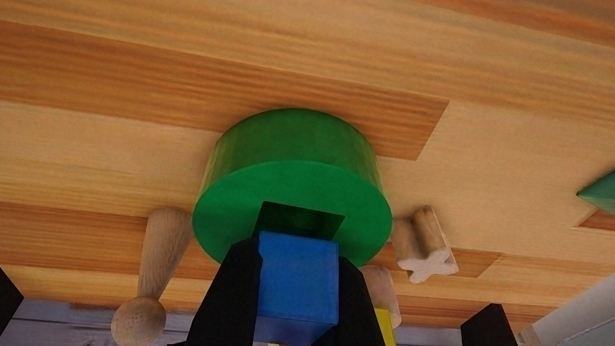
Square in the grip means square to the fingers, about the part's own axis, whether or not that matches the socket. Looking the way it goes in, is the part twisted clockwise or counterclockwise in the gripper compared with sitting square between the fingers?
It's twisted counterclockwise in the gripper.
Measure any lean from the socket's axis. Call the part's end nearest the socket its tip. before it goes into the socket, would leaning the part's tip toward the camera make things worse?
yes
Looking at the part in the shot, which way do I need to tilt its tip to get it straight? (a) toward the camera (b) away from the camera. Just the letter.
b
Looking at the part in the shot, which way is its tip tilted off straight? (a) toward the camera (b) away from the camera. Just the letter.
a
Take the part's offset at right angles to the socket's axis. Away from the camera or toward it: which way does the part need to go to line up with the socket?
toward
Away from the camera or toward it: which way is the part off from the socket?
away
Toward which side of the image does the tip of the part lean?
Right
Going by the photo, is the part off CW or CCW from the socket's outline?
It's off 7° CCW.
